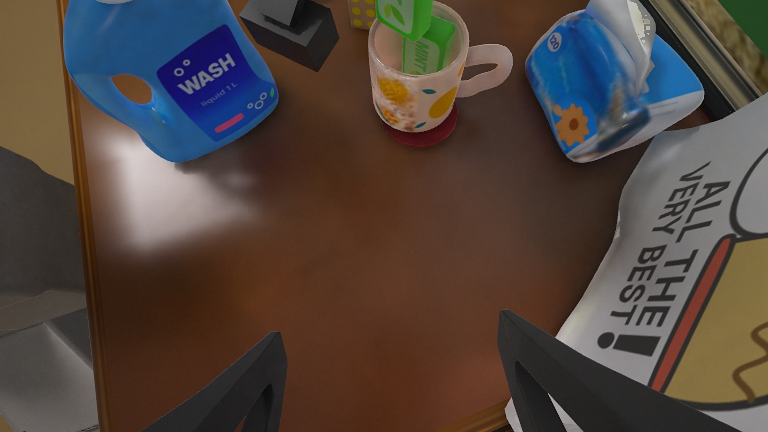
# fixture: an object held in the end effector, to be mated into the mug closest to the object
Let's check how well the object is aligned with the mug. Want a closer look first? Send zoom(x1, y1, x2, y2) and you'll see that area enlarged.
zoom(290, 0, 480, 190)
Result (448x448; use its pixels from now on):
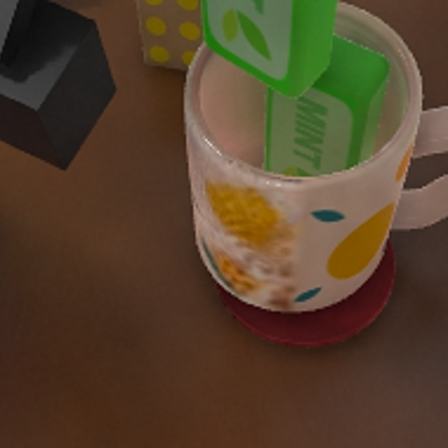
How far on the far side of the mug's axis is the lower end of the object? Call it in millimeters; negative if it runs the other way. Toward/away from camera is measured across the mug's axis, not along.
+7.2
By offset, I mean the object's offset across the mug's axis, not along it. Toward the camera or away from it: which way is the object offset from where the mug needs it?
Away
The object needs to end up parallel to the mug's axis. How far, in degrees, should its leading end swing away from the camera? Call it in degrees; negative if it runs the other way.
-1
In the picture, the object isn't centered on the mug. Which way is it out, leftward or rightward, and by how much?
Leftward, 15.5 mm
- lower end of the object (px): (265, 58)
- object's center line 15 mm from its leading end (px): (266, 27)
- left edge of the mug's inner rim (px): (196, 82)
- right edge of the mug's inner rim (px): (412, 90)
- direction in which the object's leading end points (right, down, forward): [0.03, 0.28, 0.96]
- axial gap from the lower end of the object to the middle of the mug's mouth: 5.4 mm
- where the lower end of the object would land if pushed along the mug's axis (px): (265, 69)
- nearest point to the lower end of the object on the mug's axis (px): (304, 75)
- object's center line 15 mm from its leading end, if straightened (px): (266, 26)
